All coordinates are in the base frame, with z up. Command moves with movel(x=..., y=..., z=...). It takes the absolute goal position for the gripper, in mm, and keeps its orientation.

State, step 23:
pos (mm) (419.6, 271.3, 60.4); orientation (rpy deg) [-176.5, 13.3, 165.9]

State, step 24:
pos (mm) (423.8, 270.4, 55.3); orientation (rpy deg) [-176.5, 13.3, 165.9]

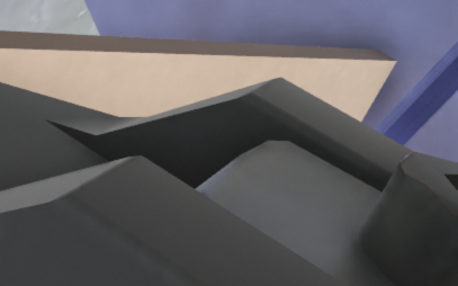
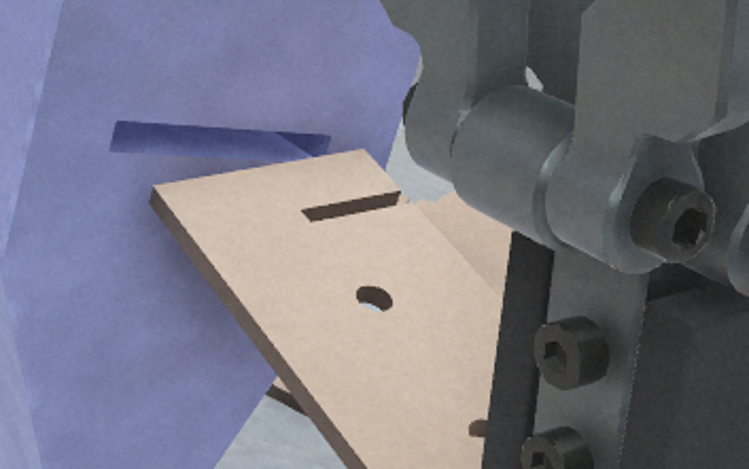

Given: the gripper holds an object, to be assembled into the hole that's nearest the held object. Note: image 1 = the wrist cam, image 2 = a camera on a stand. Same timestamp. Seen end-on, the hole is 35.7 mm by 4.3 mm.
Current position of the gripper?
(423.8, 270.4, 55.3)
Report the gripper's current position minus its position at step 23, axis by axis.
(4.2, -0.9, -5.1)
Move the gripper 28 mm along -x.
movel(x=395.8, y=270.4, z=55.3)
